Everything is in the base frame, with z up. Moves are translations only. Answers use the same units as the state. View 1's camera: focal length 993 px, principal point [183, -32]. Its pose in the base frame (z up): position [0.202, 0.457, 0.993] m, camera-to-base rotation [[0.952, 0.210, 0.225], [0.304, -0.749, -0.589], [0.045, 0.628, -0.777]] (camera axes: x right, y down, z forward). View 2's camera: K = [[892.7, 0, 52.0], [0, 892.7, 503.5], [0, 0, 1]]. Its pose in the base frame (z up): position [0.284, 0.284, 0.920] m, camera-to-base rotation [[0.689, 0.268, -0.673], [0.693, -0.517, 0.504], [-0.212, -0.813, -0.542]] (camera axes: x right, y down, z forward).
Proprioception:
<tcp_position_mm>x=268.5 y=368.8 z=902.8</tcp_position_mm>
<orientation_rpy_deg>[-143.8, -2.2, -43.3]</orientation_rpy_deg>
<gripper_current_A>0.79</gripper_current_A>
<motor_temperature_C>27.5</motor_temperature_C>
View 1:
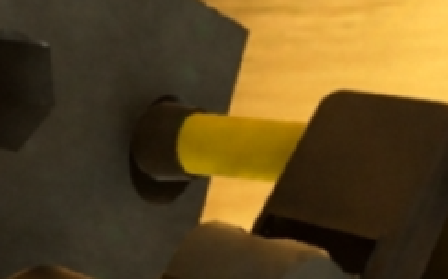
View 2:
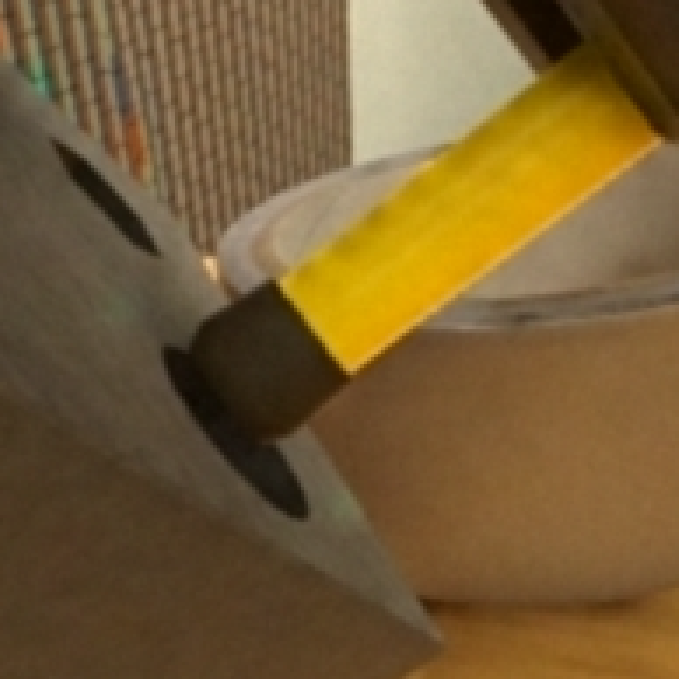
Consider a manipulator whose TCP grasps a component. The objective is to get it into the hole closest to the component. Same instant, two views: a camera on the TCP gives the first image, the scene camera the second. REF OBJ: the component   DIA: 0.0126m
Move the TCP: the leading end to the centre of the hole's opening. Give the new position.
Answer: x=271.7 y=365.6 z=901.6
